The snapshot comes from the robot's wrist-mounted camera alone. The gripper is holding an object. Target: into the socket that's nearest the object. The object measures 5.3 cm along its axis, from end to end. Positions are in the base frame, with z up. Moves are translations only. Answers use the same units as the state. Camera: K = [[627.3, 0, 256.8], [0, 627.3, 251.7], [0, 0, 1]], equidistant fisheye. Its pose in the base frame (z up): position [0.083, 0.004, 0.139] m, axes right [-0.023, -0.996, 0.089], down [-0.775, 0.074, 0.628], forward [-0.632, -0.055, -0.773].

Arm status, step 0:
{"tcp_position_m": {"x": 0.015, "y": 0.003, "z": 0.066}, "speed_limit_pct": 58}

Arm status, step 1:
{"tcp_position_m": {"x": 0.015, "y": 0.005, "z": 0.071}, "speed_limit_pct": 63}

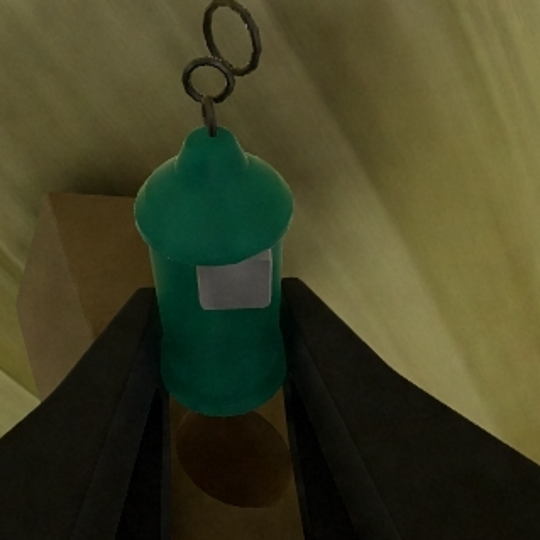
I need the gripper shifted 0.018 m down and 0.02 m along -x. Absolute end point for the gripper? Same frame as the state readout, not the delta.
{"x": -0.005, "y": 0.005, "z": 0.053}
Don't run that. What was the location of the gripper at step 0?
{"x": 0.015, "y": 0.003, "z": 0.066}
